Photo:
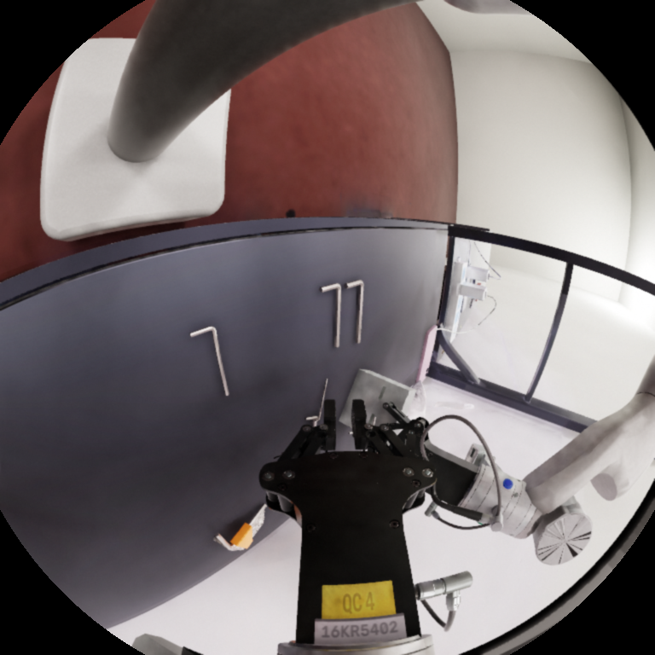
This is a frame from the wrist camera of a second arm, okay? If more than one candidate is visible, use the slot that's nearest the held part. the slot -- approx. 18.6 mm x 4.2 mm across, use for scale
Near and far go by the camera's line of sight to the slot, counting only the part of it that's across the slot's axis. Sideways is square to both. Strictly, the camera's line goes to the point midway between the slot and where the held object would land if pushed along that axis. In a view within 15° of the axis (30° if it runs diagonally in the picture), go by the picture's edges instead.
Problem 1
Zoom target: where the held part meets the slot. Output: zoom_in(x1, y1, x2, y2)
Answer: zoom_in(320, 370, 420, 470)
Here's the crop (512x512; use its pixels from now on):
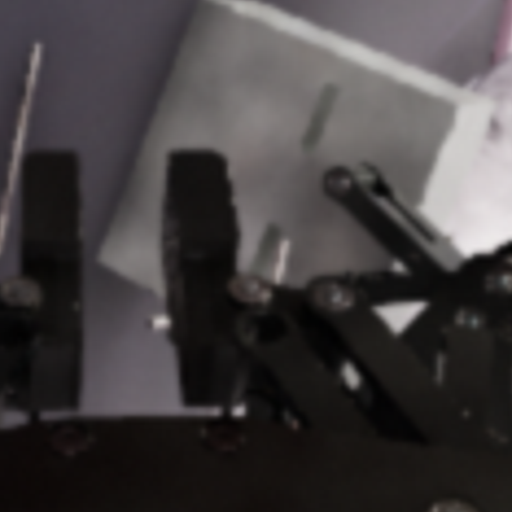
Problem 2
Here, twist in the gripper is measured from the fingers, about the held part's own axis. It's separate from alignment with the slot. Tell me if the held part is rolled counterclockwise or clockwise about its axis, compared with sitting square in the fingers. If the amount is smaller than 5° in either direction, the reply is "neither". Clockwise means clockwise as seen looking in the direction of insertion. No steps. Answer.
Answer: counterclockwise
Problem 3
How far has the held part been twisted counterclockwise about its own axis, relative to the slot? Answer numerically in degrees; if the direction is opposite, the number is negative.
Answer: +13.4
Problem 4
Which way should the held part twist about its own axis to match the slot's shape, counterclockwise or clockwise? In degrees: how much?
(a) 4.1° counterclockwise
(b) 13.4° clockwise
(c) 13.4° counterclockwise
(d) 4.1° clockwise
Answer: b
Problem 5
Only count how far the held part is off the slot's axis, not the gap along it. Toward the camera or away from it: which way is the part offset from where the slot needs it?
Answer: Toward
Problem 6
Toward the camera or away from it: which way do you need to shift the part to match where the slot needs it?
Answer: Away
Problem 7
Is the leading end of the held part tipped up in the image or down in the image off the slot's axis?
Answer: down
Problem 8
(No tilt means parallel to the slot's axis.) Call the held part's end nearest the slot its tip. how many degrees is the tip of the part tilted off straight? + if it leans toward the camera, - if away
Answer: +3.4°
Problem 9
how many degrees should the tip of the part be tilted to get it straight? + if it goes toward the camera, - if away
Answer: -3.4°
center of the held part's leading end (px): (279, 271)
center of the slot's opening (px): (261, 258)
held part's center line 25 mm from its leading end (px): (229, 279)
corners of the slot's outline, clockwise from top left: (268, 222), (282, 229), (254, 293), (241, 286)
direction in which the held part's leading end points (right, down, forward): [0.62, 0.23, 0.75]
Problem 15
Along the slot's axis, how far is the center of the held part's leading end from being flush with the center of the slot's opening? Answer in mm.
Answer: Hard to tell at this size: probably 0 to 31 mm. A closer look would help.
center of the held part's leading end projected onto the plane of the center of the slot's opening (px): (284, 269)
